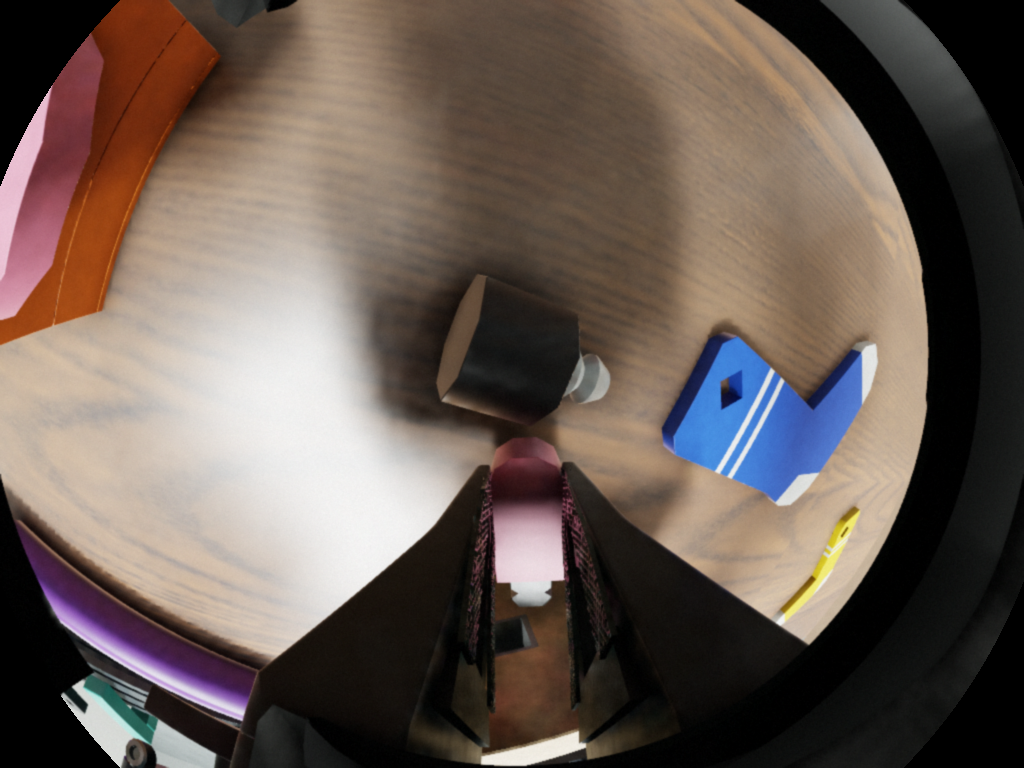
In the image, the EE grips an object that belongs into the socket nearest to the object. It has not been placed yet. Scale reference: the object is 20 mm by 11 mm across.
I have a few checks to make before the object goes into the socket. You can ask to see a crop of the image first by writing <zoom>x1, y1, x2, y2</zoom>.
<zoom>350, 370, 700, 720</zoom>
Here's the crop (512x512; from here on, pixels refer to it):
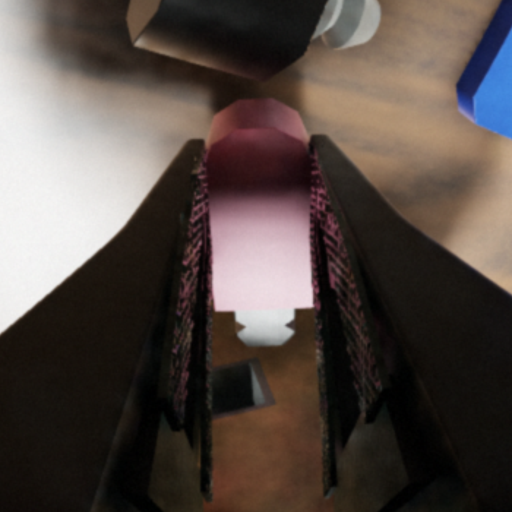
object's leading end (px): [265, 338]
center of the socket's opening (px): [212, 392]
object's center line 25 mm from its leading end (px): [262, 261]
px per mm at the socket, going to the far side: 3.5
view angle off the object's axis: 39°
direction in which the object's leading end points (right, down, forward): [0.06, 0.95, 0.30]

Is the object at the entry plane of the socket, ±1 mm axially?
no
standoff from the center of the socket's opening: 10.1 mm
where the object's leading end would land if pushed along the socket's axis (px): [266, 362]
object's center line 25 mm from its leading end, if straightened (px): [263, 264]
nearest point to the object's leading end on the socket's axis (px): [208, 369]

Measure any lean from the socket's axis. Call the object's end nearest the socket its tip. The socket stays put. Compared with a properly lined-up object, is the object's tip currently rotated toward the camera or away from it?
The tip is rotated 2° toward the camera.

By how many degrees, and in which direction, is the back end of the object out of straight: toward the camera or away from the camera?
2°, away from the camera

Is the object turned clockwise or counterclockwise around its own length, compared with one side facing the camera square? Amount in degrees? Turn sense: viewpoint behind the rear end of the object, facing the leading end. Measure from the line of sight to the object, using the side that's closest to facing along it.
clockwise, 1°

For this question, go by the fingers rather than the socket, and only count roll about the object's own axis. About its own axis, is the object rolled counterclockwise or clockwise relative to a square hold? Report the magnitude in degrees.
clockwise, 1°

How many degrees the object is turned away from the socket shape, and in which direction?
16° clockwise

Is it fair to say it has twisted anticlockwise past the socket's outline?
No

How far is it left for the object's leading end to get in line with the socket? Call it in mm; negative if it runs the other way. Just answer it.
13.1

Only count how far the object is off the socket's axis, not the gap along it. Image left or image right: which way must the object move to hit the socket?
Image left

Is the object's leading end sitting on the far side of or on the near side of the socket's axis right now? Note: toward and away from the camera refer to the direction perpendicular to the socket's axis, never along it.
far side

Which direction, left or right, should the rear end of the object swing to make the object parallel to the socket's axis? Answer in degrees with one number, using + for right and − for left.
0
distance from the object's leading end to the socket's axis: 15.1 mm
